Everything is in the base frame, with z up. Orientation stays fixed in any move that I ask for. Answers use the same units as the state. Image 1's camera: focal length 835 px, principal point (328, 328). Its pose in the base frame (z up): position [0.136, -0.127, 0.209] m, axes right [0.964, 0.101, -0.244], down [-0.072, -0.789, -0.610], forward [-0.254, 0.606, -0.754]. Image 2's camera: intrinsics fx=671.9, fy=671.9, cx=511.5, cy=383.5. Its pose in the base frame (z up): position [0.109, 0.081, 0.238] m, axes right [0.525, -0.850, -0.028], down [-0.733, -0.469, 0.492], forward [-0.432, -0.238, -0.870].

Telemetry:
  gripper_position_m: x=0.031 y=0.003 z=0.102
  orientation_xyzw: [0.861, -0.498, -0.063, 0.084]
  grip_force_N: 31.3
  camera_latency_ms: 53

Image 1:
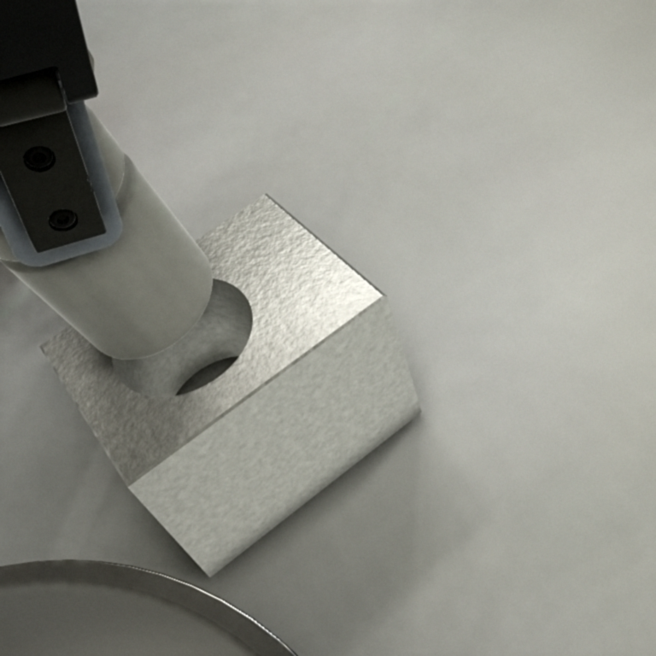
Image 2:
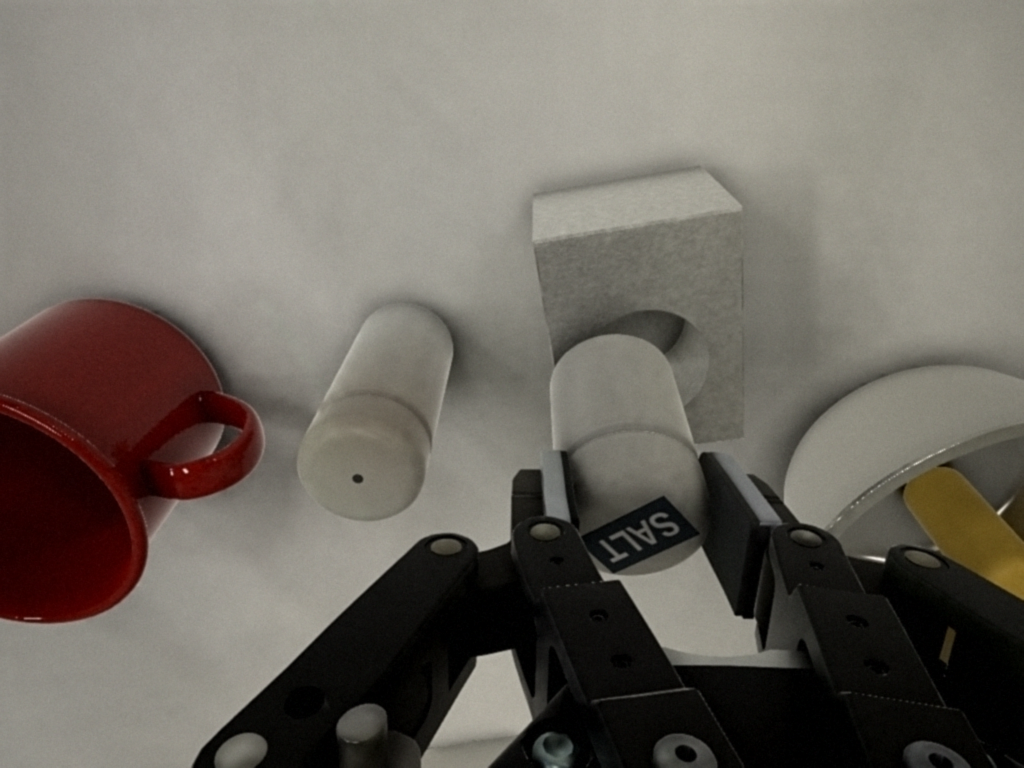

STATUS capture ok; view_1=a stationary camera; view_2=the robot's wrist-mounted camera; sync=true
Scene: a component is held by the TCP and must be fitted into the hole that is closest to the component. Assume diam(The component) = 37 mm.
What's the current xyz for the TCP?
x=0.031 y=0.003 z=0.102
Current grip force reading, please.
31.3 N
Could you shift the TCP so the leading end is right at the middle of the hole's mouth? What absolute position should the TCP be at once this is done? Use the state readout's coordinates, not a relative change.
x=0.039 y=-0.005 z=0.098
